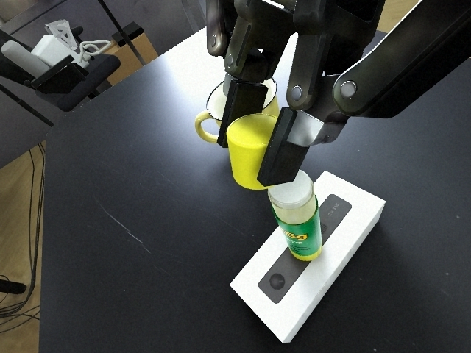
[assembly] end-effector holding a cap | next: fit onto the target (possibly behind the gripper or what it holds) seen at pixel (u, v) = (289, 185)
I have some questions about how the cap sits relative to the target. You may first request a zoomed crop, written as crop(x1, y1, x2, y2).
crop(210, 100, 350, 240)
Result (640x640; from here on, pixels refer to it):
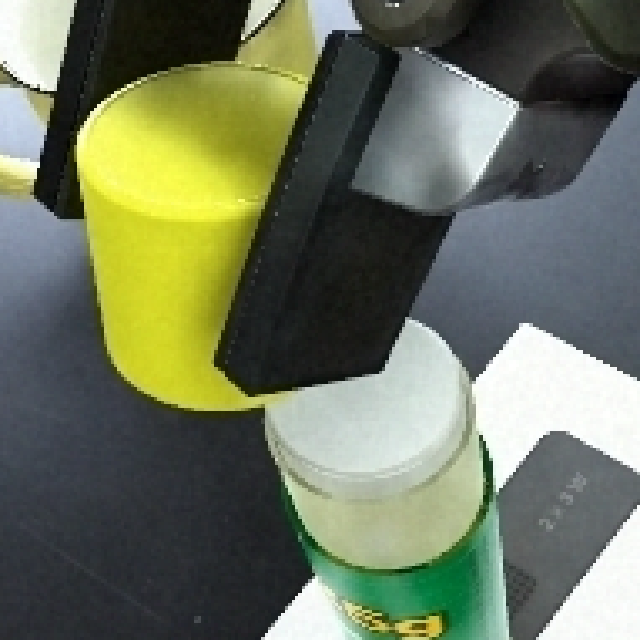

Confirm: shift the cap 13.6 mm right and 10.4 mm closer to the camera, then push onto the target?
Not yet. Swing the cap's upper end 13.1° left and 9.3° closer to the camera, pivoting on its bottom. Then make that move, and guide it straight on.
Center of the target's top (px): (361, 390)
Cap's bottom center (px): (223, 323)
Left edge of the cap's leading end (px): (106, 344)
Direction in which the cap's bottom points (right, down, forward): [0.12, 0.71, 0.69]
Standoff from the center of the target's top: 9.0 mm
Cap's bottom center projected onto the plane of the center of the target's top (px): (239, 361)
